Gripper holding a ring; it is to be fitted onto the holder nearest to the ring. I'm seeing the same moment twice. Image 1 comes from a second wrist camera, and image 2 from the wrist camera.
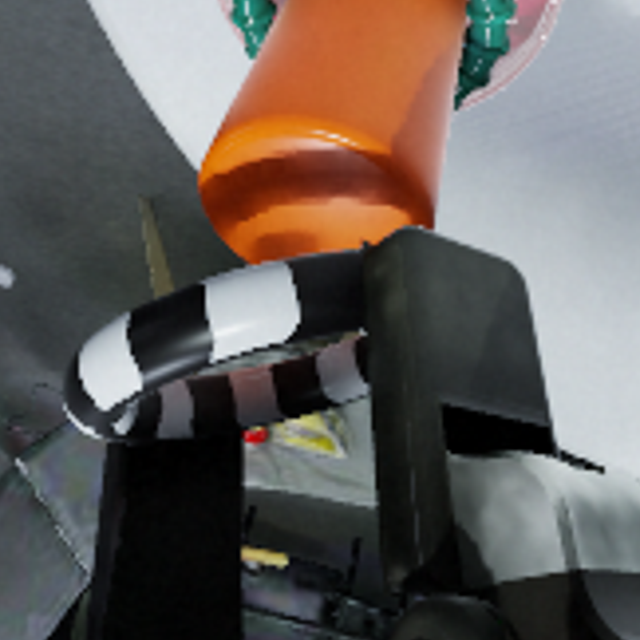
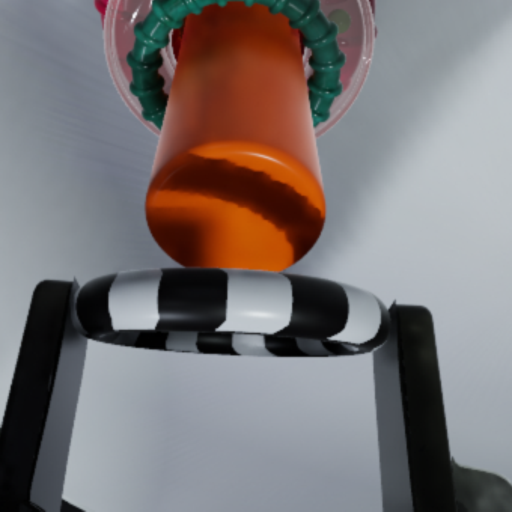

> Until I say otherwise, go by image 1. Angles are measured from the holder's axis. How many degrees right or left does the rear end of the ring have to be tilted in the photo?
30° left.
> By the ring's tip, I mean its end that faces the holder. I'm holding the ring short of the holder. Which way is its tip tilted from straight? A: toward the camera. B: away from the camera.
A
